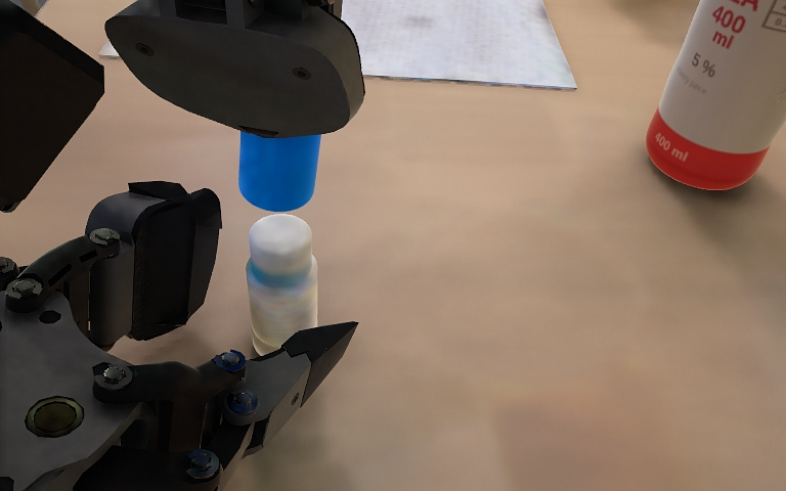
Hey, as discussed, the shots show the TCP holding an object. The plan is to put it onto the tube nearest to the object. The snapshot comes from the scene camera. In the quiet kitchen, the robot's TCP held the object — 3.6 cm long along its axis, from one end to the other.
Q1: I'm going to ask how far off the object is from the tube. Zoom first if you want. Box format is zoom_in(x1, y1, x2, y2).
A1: zoom_in(170, 130, 390, 350)
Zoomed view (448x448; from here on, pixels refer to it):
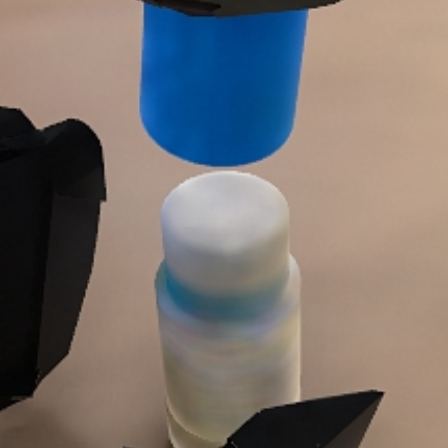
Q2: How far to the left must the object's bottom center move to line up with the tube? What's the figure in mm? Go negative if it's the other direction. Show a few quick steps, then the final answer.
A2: Bottom at [217, 113], tube at [224, 209]
Gap along the axis ≈ 20.9 mm
Pushed straight on, it lands at [222, 208]
Its miss has a component of 2.7 px to the left
Scale that way ≈ 5.91 px/mm
Offset = 2.7 / 5.91 = 0.5 mm
Final answer: -0.5
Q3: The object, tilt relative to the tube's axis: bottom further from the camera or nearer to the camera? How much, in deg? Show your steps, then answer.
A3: If it were straight, the object would be seen about 51° from end-on
It's seen about 48° from end-on
Its upper end leans 51 - 48 = 3° nearer to the camera, so its bottom points further from the camera
Final answer: 3 degrees further
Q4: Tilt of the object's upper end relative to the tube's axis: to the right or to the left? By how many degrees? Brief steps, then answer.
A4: Bottom at [217, 113]
10 mm back along its center line: [221, 66]
If it were straight, that would be at [215, 64]
The difference has a component of 6.3 px to the right
At about 6.49 px/mm, that's 6.3 / 6.49 = 1.0 mm
Its upper end leans asin(1.0 / 10) = 6° that way, so its bottom points to the left
Final answer: 6 degrees right
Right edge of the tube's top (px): [289, 206]
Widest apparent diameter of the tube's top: 129 px
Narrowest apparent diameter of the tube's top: 87 px
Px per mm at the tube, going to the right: 5.9
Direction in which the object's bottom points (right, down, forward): [-0.18, 0.68, 0.71]
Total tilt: 6 degrees
